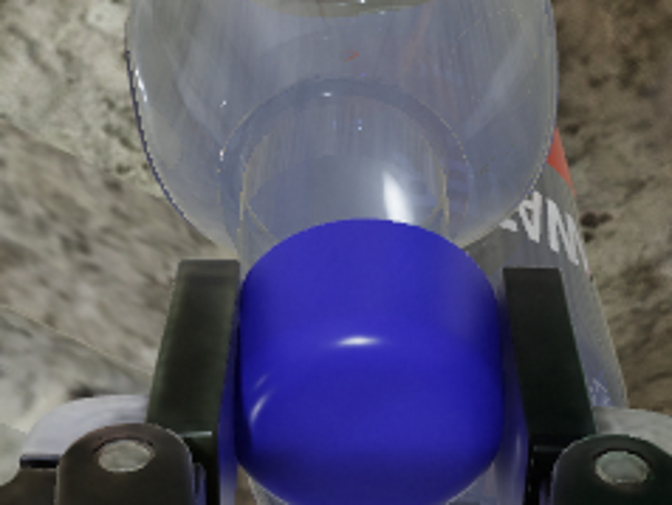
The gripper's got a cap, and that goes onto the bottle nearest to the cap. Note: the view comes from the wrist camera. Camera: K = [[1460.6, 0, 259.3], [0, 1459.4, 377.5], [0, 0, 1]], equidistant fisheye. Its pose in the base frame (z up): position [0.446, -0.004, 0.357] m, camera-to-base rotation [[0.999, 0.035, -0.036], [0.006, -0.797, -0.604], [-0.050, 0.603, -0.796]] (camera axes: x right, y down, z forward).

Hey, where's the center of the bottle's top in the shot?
[343, 250]
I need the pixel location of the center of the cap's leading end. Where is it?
[365, 322]
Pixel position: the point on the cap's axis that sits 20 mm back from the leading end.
[365, 446]
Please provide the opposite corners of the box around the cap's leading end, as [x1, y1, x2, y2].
[233, 216, 498, 417]
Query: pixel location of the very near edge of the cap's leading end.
[365, 216]
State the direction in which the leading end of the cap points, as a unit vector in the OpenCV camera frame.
[0.05, -0.69, 0.73]
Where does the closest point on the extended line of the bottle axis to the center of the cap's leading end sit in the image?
[343, 280]
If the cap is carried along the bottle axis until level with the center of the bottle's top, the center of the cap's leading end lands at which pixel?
[365, 291]
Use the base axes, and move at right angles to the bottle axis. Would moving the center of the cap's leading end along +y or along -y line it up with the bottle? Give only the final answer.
+y
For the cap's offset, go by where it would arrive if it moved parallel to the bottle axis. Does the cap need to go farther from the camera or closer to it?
Closer to the camera, by 5.9 mm.
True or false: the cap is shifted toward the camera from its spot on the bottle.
False
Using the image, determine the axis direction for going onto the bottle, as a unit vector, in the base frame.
[0.00, 0.00, -1.00]
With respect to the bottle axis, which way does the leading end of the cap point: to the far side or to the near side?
near side
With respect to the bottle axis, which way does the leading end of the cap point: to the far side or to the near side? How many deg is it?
near side, 6°
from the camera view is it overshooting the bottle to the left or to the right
to the right
